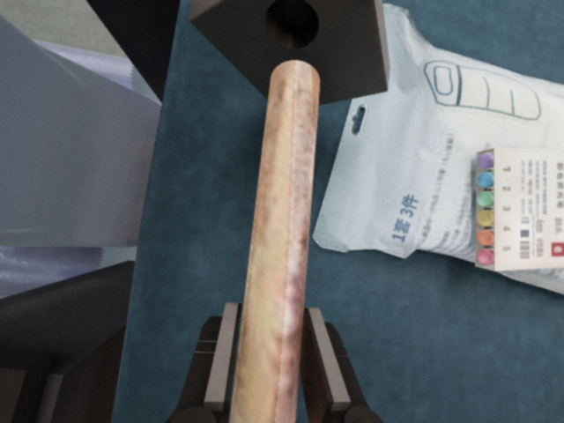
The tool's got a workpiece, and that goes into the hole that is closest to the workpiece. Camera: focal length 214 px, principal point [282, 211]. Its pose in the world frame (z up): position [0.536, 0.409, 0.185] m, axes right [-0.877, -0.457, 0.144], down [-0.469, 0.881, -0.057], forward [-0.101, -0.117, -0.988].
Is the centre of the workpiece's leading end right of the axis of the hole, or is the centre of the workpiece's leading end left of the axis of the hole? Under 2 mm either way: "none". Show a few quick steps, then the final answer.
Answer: Leading end at [295, 78], hole at [291, 26]
Gap along the axis ≈ 24.0 mm
Pushed straight in, it lands at [300, 35]
Its miss has a component of 10.4 px right
Scale that way ≈ 1.95 px/mm
Offset = 10.4 / 1.95 = 5.3 mm
=> Right
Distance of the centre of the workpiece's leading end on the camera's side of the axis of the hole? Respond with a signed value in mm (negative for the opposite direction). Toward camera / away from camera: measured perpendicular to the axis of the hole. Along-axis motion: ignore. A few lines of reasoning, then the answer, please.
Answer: Leading end at [295, 78], hole at [291, 26]
Gap along the axis ≈ 24.0 mm
Pushed straight in, it lands at [300, 35]
Its miss has a component of 7.8 px away from the camera
Scale that way ≈ 1.78 px/mm
Offset = 7.8 / 1.78 = 4.4 mm
=> -4.4
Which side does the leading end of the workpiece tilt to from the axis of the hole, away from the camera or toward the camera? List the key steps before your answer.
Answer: Leading end at [295, 78]
50 mm back along its center line: [286, 170]
If it were straight, that would be at [283, 173]
The difference has a component of 2.7 px toward the camera
At about 0.54 px/mm, that's 2.7 / 0.54 = 5.0 mm
Its tail end leans asin(5.0 / 50) = 6° that way, so its leading end points away from the camera
=> Away
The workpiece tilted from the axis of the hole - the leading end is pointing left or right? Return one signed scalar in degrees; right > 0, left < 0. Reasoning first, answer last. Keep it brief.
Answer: Leading end at [295, 78]
50 mm back along its center line: [286, 170]
If it were straight, that would be at [283, 173]
The difference has a component of 2.6 px right
At about 2.06 px/mm, that's 2.6 / 2.06 = 1.3 mm
Its tail end leans asin(1.3 / 50) = 1° that way, so its leading end points left
=> -1
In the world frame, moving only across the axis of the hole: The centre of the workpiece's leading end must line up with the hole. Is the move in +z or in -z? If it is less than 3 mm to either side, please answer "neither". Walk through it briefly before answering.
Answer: Move right ≈ -5.3 mm, along [-0.93, -0.34, 0.09]
Move away from the camera ≈ -4.4 mm, along [-0.09, -0.03, -1.00]
z: -5.3 × 0.09 + -4.4 × -1.0 = 3.9 mm
=> +z
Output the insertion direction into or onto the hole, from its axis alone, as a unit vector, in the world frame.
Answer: [0.35, -0.94, 0.00]
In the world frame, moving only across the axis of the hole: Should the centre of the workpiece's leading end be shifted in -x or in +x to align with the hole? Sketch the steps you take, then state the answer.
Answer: Move right ≈ -5.3 mm, along [-0.93, -0.34, 0.09]
Move away from the camera ≈ -4.4 mm, along [-0.09, -0.03, -1.00]
x: -5.3 × -0.93 + -4.4 × -0.09 = 5.3 mm
=> +x
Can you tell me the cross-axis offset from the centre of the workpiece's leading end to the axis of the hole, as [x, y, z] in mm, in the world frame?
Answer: [5.4, 2.0, 3.8]
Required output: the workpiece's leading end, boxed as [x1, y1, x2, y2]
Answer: [271, 57, 319, 95]
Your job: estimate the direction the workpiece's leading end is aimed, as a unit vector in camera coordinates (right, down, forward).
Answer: [0.09, -0.98, 0.17]
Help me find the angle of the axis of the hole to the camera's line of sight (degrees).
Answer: 45°
